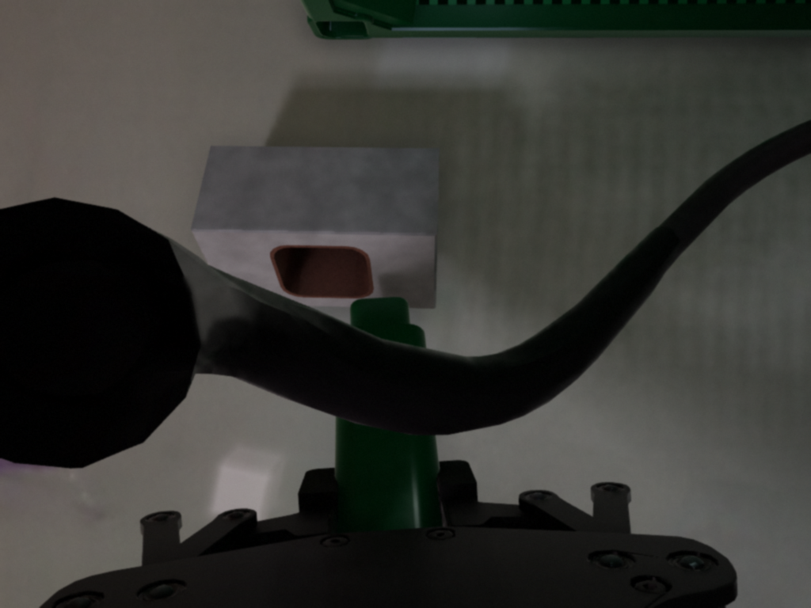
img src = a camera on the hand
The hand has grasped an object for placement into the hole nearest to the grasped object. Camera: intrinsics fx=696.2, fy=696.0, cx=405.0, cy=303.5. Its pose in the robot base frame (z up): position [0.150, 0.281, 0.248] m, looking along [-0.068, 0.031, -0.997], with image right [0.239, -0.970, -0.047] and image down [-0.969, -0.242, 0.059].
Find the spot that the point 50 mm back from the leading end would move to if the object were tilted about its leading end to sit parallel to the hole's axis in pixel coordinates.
[368, 495]
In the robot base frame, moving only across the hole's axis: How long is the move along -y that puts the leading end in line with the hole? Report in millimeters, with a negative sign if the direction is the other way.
-17.0
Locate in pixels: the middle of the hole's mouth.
[323, 273]
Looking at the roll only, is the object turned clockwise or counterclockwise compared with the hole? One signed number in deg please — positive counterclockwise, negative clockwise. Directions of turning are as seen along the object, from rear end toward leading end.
-1
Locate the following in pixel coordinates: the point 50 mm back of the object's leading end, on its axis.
[387, 473]
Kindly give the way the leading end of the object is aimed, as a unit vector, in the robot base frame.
[0.63, 0.25, -0.73]
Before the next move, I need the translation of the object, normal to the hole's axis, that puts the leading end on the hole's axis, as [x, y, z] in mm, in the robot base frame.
[-3.5, 17.0, 0.4]
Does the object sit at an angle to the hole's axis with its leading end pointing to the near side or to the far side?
far side
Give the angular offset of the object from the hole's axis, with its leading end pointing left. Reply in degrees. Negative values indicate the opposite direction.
4
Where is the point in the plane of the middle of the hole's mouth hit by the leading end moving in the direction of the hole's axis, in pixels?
[382, 275]
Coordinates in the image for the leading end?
[380, 316]
